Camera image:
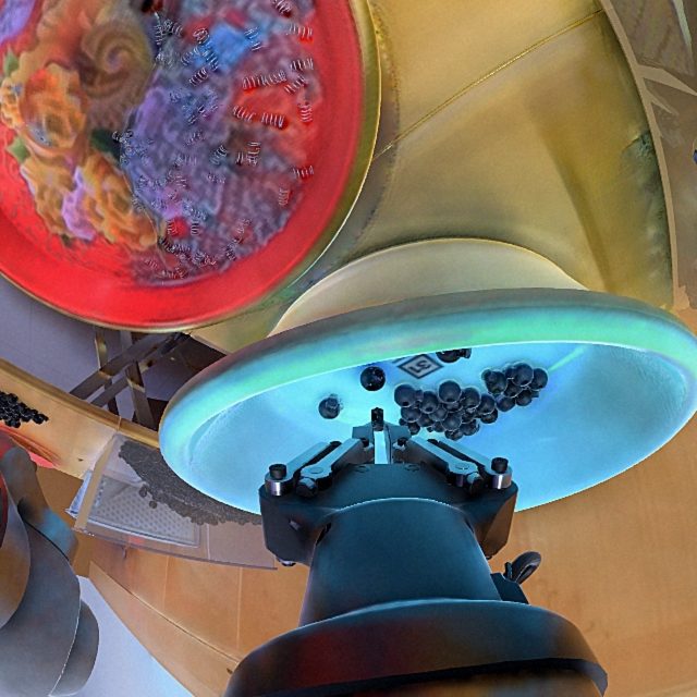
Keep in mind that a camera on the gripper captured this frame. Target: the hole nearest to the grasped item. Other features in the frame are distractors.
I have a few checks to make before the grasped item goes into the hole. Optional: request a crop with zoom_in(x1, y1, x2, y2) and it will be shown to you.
zoom_in(310, 350, 420, 460)
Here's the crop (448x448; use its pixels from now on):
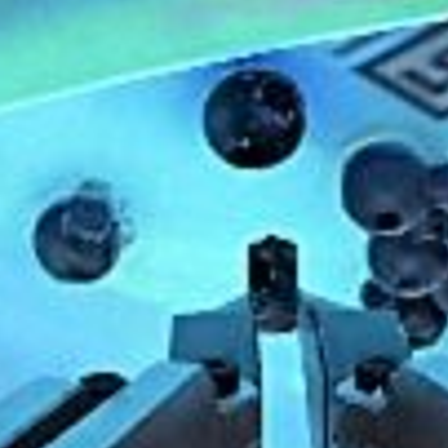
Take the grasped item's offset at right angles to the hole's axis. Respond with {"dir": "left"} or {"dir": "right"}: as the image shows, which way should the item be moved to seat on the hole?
{"dir": "left"}
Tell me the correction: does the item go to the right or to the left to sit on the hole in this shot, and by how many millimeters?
To the left, 2.0 millimeters
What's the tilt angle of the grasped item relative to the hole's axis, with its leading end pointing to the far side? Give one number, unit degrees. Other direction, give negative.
0
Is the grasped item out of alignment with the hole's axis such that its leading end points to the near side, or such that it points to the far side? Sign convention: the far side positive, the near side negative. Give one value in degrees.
0
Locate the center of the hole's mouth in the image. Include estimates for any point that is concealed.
(255, 153)
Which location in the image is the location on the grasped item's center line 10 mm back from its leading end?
(273, 293)
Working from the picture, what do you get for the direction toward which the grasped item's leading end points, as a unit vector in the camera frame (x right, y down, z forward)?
[0.01, -0.81, 0.59]
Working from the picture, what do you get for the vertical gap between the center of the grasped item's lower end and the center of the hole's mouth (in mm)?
14.6
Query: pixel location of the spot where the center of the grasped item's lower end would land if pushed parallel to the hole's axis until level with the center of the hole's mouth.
(268, 160)
